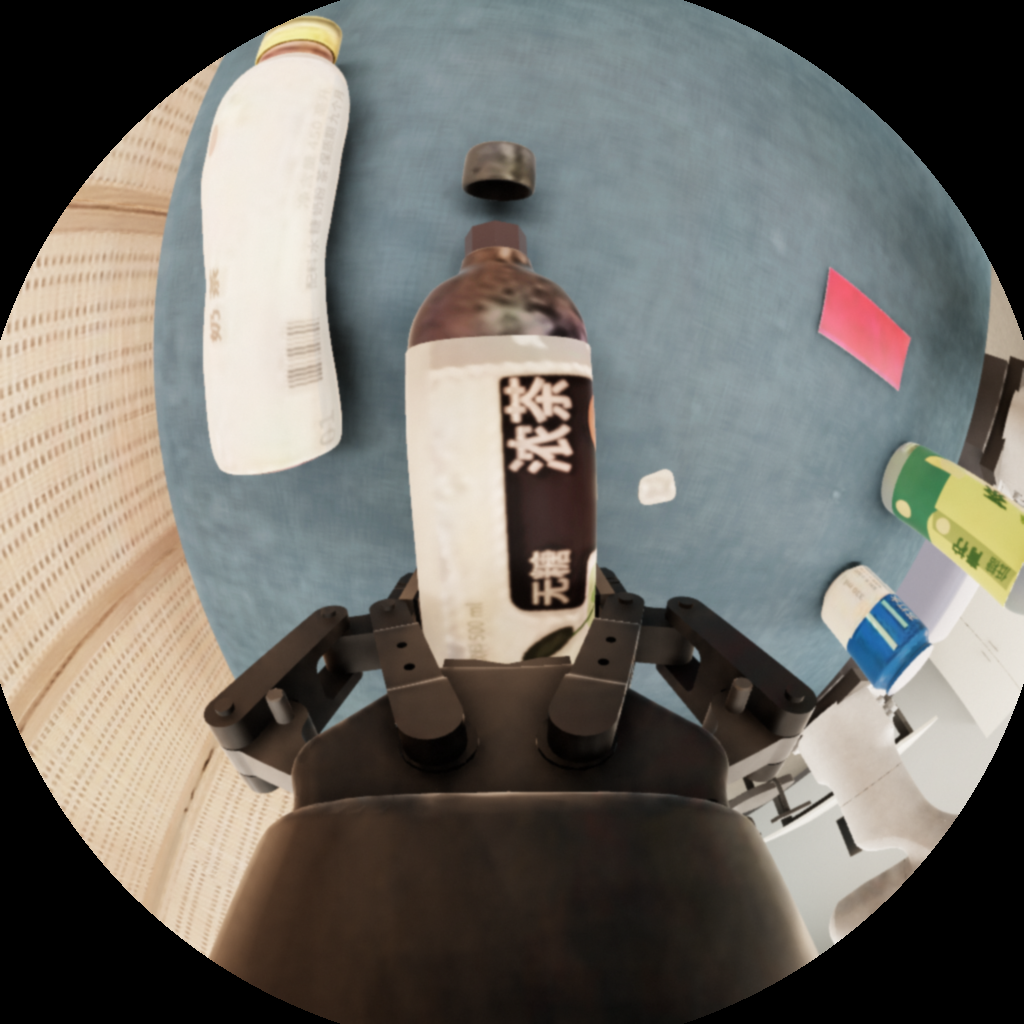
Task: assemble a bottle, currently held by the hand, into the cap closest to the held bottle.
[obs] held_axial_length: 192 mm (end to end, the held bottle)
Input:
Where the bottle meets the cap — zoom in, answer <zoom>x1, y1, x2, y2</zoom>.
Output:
<zoom>350, 160, 650, 460</zoom>
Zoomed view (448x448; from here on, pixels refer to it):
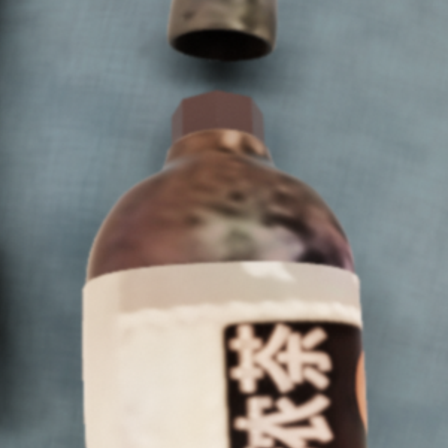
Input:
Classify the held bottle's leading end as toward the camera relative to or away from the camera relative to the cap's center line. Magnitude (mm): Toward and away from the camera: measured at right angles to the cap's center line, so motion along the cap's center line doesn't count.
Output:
Toward, 0.4 mm
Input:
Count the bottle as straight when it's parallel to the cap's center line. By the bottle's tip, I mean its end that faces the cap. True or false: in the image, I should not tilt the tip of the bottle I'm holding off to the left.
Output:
True
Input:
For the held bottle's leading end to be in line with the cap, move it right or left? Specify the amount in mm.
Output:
Left, 0.6 mm
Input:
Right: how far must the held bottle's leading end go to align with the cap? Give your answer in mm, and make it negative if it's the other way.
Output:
-0.6
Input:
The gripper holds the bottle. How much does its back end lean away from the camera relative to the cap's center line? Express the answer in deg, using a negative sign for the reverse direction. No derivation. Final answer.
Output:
-19
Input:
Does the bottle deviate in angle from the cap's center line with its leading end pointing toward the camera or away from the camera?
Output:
Away
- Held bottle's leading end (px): (217, 114)
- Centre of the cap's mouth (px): (221, 45)
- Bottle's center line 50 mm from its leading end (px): (222, 290)
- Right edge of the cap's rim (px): (269, 49)
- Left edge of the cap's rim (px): (173, 43)
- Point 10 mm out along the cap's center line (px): (218, 78)
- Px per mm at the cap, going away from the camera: 1.3
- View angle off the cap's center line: 68°
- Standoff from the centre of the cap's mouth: 20.8 mm
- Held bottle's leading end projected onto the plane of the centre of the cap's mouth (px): (223, 45)
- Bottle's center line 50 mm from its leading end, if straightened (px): (203, 297)
